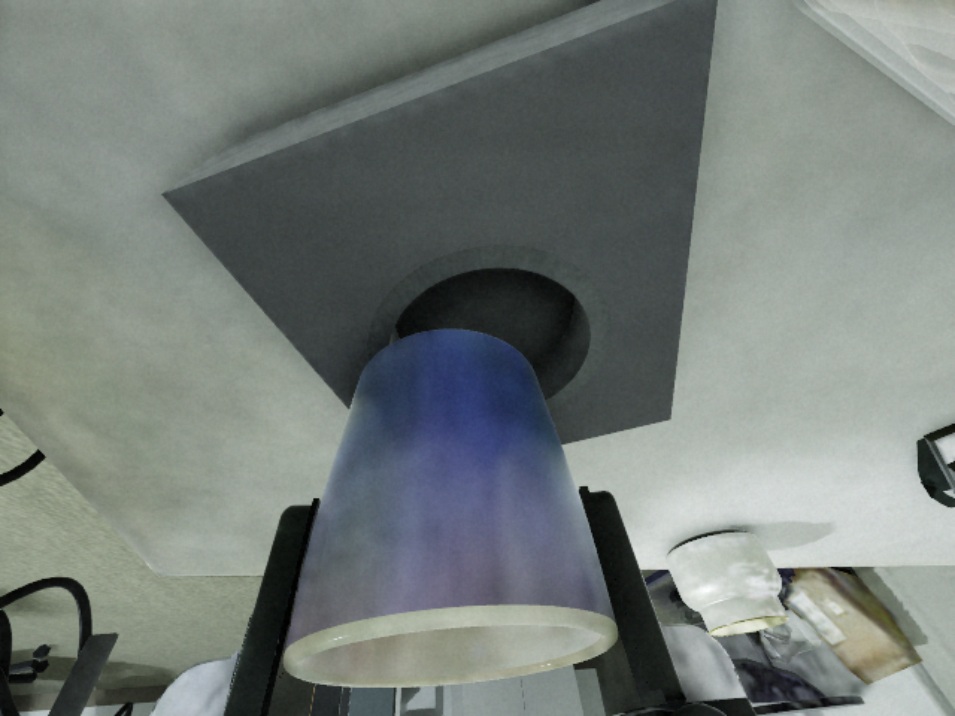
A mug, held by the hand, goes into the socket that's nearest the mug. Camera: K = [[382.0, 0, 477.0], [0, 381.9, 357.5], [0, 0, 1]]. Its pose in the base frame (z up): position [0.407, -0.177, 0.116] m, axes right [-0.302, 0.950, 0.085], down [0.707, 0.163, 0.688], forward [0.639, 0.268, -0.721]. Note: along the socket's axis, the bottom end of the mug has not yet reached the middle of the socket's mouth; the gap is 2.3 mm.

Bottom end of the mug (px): [449, 392]
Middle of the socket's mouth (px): [491, 356]
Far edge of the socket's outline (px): [493, 416]
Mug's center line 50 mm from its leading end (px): [454, 566]
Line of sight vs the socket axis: 44°
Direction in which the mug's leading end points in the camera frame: [-0.07, -0.69, 0.72]
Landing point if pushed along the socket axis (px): [448, 386]
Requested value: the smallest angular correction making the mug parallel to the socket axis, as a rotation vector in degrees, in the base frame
[-1, 0, 0]
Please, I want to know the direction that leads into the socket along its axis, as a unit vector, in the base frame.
[0.00, 0.00, -1.00]
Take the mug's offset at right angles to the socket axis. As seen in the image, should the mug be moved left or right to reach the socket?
Right
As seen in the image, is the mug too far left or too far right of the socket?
Too far left
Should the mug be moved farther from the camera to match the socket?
No
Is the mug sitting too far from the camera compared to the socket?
Yes
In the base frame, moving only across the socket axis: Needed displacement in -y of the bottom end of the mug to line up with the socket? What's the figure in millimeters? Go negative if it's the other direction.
-9
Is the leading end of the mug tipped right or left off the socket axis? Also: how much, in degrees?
Right, 1°
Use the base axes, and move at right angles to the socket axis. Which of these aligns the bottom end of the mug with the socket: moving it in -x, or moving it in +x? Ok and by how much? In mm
-x, 16 mm
